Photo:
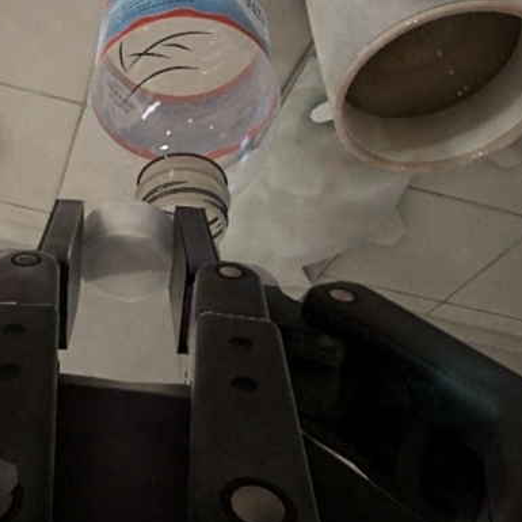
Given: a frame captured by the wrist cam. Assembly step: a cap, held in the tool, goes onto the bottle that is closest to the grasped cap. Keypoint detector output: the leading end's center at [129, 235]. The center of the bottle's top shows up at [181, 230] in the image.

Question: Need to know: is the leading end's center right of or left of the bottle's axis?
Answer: Left
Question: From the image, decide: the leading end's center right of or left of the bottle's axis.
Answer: Left
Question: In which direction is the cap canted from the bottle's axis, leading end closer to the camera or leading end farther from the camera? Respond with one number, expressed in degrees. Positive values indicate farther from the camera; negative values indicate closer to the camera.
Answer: 8
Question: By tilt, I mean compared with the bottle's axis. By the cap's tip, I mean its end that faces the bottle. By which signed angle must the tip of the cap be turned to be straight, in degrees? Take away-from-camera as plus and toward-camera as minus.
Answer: -8°
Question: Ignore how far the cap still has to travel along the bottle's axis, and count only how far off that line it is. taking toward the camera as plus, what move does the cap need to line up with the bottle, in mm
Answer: -2.9 mm
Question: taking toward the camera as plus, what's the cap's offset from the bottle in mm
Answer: +2.9 mm
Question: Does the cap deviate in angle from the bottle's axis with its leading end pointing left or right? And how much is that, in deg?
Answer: 0 degrees
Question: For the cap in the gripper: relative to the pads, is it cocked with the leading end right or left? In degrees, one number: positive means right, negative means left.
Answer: 1
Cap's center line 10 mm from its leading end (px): [127, 262]
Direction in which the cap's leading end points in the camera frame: [0.08, -0.65, 0.76]
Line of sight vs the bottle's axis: 50 degrees
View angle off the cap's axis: 43 degrees
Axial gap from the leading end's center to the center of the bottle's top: 4.9 mm
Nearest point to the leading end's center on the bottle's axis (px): [181, 245]
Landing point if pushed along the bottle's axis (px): [130, 221]
